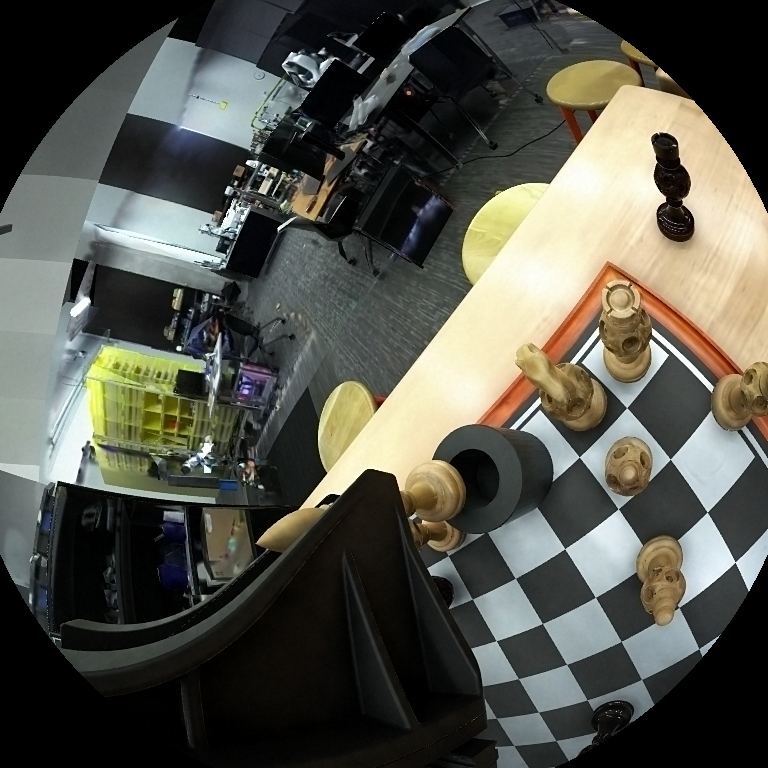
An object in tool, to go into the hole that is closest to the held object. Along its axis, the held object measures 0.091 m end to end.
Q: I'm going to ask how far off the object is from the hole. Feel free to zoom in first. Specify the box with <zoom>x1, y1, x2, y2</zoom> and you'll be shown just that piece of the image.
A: <zoom>240, 308, 700, 768</zoom>
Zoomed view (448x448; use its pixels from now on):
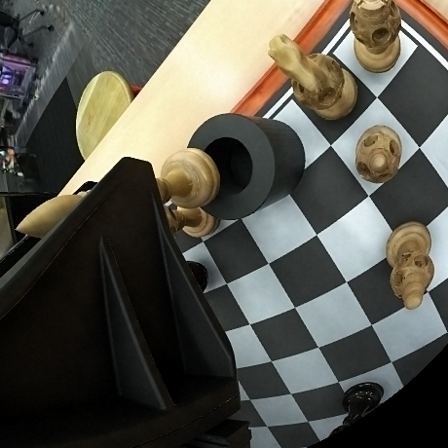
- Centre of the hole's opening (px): [224, 167]
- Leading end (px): [194, 177]
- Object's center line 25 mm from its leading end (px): [162, 189]
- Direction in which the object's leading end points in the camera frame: [0.69, 0.06, 0.72]
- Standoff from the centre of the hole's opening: 13 mm
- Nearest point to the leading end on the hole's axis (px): [210, 169]
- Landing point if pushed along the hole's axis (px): [209, 174]
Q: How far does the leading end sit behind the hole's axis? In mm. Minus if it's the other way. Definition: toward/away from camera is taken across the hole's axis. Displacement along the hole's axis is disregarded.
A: +10
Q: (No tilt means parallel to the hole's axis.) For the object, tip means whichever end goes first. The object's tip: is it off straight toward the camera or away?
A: Away, by 3°.
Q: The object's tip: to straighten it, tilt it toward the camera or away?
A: Toward, by 3°.
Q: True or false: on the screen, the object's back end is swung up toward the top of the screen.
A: False
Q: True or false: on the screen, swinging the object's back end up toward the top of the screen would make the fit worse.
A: False
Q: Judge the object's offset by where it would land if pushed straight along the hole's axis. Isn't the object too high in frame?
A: No
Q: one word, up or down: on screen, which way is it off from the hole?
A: down
